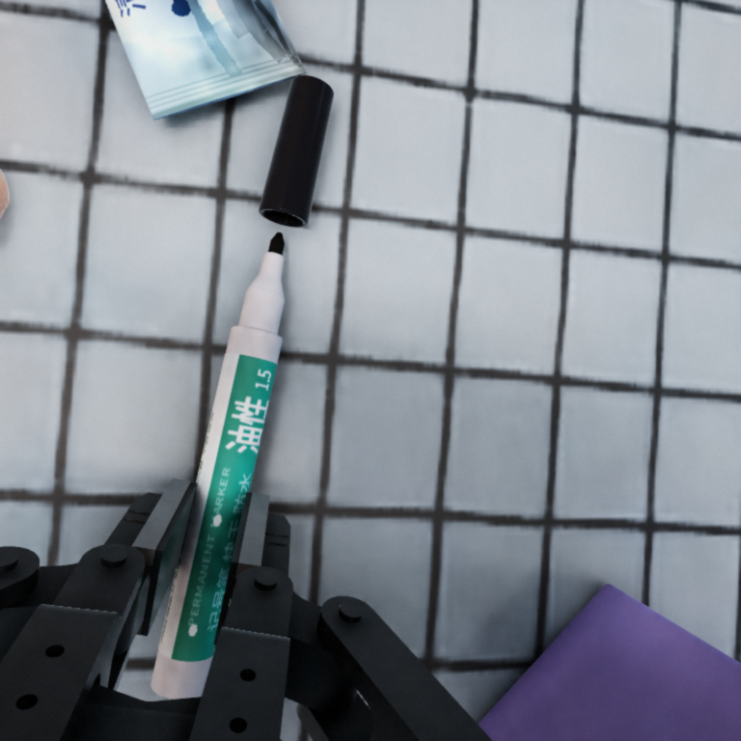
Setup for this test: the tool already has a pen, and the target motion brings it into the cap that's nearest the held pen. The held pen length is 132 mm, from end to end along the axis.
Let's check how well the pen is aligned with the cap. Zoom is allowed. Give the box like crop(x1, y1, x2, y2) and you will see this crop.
crop(200, 180, 370, 350)
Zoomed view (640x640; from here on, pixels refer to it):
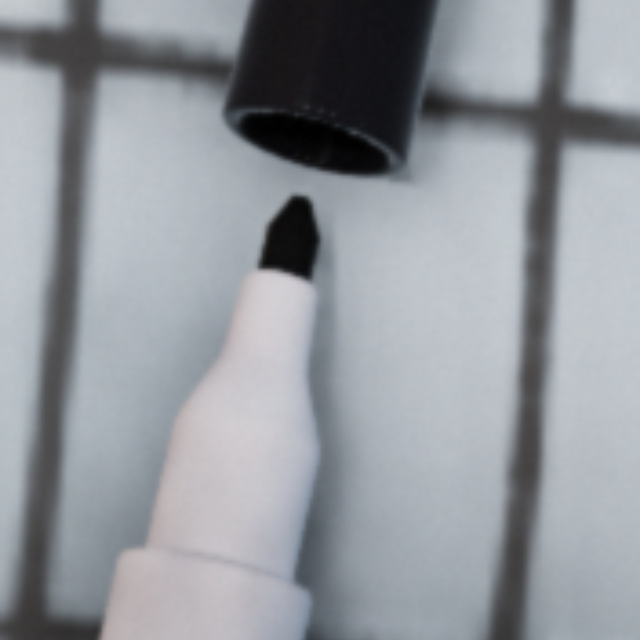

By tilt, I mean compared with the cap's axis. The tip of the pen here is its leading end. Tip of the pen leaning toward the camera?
No

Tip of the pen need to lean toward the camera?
Yes

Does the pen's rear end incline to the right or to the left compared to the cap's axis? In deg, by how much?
0°

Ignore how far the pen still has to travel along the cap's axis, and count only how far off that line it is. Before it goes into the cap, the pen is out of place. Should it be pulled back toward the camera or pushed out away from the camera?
Pulled back

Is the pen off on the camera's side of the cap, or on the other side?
the other side
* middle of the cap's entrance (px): (314, 143)
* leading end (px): (301, 198)
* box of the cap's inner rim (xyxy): [240, 113, 388, 172]
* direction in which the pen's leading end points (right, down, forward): [0.19, -0.97, 0.13]
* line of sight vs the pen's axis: 71°
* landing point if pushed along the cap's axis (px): (311, 153)
